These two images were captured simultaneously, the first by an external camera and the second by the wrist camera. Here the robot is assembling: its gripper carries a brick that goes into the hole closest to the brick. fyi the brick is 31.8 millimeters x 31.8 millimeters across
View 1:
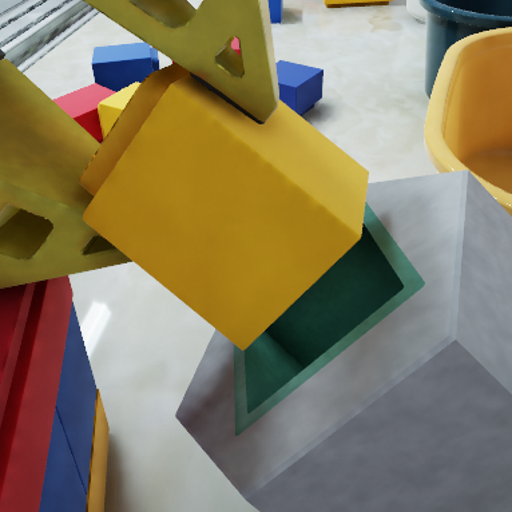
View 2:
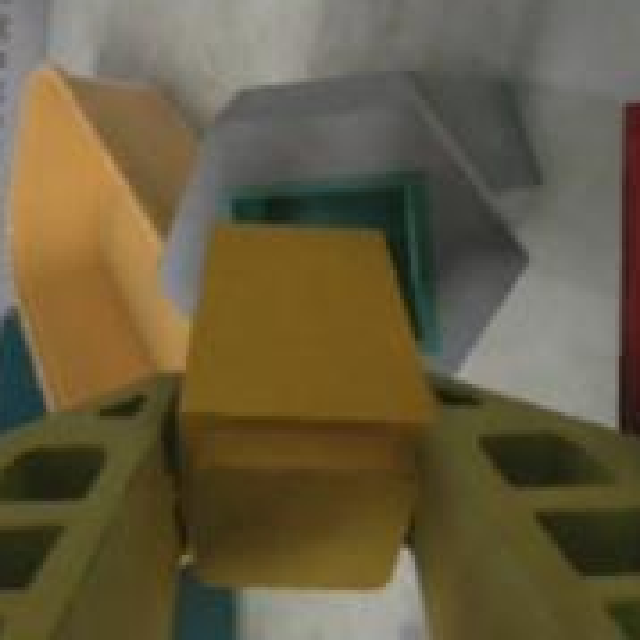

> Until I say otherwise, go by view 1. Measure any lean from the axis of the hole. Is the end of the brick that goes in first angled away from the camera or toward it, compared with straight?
toward
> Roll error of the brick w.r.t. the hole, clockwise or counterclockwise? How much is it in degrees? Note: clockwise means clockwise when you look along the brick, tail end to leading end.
Clockwise, 13 degrees
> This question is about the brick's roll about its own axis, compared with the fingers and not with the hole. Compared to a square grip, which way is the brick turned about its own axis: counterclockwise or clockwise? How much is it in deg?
Clockwise, 5 degrees
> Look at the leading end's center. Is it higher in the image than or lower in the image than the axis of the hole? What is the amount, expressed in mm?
Higher, 7 mm
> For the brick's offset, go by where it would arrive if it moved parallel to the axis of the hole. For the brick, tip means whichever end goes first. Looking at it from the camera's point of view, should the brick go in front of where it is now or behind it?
behind
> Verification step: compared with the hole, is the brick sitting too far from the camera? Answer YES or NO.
NO
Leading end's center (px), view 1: (310, 255)
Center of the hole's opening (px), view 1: (308, 301)
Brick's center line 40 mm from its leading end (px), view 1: (150, 126)
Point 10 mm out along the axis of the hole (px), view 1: (273, 269)
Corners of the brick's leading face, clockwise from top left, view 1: (369, 171), (361, 237), (242, 352), (275, 267)
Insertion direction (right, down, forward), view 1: [0.71, 0.68, 0.18]
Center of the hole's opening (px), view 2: (328, 271)
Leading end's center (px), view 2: (289, 290)
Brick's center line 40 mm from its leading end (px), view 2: (298, 509)
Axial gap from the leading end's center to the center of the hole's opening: 7 mm
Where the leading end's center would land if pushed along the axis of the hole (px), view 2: (293, 270)
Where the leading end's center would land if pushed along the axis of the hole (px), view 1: (335, 280)
